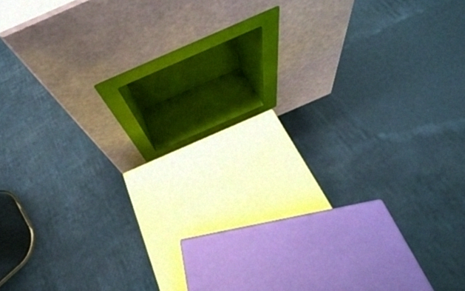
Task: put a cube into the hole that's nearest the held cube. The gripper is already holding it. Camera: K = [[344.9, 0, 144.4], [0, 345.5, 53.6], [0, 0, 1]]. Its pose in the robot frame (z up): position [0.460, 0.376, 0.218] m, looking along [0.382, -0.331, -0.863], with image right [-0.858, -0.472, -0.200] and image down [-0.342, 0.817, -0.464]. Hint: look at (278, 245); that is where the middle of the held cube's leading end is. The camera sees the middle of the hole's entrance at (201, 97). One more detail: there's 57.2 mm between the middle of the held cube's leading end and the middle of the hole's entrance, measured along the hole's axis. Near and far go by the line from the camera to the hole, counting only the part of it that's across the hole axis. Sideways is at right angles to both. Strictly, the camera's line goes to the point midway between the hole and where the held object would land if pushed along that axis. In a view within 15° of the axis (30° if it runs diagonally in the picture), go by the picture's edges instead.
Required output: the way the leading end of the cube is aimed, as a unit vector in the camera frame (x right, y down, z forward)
[-0.10, -0.71, 0.70]
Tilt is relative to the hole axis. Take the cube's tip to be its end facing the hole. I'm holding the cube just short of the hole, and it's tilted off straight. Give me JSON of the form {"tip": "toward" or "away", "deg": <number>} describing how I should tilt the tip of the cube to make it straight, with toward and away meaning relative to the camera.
{"tip": "toward", "deg": 5}
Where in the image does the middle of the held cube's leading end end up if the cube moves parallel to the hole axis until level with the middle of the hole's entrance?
(201, 98)
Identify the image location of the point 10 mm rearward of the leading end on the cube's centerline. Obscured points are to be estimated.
(291, 284)
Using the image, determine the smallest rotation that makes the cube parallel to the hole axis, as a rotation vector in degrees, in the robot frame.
[-1, -4, 11]
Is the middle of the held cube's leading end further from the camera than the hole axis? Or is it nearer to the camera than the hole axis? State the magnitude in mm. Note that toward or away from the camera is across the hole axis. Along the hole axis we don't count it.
Further, 0.2 mm
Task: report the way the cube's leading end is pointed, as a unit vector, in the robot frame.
[0.59, -0.76, -0.25]
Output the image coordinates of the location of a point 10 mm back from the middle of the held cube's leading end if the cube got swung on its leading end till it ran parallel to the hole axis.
(297, 283)
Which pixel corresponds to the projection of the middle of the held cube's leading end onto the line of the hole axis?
(277, 245)
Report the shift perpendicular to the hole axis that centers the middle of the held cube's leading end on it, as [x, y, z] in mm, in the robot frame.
[0.1, 0.0, 0.2]
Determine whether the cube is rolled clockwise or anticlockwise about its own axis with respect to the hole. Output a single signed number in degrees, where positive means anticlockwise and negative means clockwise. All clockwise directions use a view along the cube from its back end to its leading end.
1
